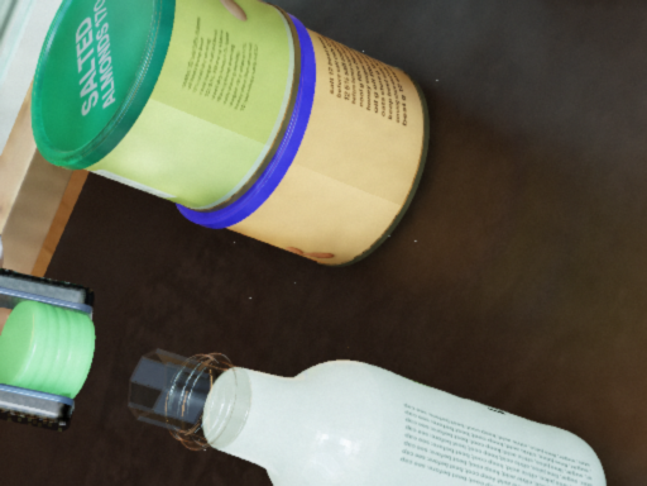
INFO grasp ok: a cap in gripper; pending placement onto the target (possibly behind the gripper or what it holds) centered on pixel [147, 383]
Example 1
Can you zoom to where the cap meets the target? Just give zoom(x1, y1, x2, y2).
zoom(0, 206, 280, 486)
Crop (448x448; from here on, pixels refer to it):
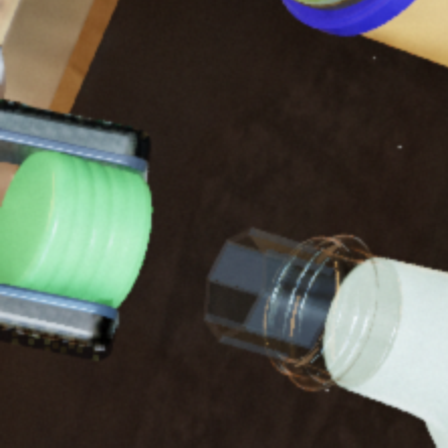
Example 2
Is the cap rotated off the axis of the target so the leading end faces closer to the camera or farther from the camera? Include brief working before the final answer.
If it were straight, the cap would be seen about 62° from end-on
It's seen about 67° from end-on
Its tail end leans 67 - 62 = 5° farther from the camera, so its leading end points closer to the camera
Answer: Closer
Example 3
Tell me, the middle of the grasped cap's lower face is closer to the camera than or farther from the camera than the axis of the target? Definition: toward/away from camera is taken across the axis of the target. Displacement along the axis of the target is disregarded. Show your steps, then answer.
Leading end at (118, 244), target at (235, 284)
Gap along the axis ≈ 26.0 mm
Pushed straight on, it lands at (245, 283)
Its miss has a component of 9.6 px closer to the camera
Scale that way ≈ 2.94 px/mm
Offset = 9.6 / 2.94 = 3.3 mm
Answer: Closer
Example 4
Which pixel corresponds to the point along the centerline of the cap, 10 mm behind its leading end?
(64, 230)
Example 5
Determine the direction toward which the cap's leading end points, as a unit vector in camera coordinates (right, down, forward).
[0.83, 0.27, 0.48]
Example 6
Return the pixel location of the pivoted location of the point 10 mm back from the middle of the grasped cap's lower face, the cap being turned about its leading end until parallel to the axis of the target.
(67, 229)
